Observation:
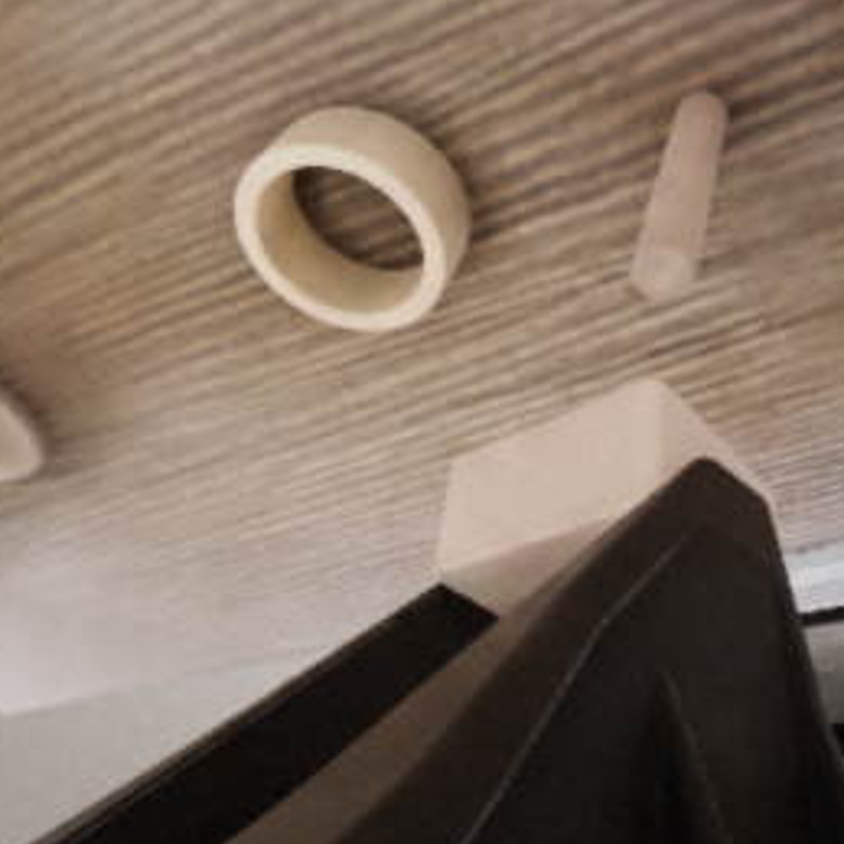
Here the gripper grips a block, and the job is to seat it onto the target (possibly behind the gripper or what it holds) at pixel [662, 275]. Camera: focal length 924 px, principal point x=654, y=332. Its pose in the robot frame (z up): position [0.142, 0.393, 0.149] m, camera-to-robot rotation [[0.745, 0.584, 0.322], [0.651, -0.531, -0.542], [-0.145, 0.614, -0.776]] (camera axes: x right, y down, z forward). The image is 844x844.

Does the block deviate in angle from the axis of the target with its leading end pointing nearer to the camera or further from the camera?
Nearer
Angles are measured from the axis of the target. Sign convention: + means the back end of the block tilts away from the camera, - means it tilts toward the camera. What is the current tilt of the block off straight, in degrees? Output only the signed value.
+8.1
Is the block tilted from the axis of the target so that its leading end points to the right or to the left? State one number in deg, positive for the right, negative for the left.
-9.4
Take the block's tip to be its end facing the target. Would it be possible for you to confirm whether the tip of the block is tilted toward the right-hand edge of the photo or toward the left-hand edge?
It is tilted toward the left-hand edge.
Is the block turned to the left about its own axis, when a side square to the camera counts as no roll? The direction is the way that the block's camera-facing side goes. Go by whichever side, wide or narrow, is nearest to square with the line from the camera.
Yes
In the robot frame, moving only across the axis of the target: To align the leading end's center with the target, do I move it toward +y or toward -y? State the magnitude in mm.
13.0 mm +y
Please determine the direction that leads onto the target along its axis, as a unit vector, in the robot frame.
[0.00, 0.00, -1.00]
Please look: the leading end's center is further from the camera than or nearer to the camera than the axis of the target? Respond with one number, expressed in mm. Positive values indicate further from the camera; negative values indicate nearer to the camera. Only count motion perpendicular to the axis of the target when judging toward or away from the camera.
+15.4
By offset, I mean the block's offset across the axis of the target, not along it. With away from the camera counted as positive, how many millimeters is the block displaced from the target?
15.4 mm
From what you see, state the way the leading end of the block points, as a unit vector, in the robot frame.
[-0.21, 0.04, -0.98]
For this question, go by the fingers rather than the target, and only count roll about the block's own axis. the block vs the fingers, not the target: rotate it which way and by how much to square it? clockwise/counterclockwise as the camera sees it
counterclockwise, 6.1°
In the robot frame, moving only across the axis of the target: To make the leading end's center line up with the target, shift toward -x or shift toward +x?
-x
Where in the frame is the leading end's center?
x=618, y=478
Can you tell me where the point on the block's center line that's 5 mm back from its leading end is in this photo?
x=616, y=513
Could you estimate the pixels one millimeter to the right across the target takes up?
7.6
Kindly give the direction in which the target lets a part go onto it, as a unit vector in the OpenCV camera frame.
[0.15, -0.61, 0.78]
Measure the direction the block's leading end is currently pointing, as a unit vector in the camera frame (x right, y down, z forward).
[0.01, -0.74, 0.67]
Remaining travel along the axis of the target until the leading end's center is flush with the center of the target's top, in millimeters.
22.6 mm
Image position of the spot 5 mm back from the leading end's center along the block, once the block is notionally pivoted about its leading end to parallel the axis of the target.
x=610, y=508
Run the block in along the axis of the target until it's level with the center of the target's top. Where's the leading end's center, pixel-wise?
x=645, y=361
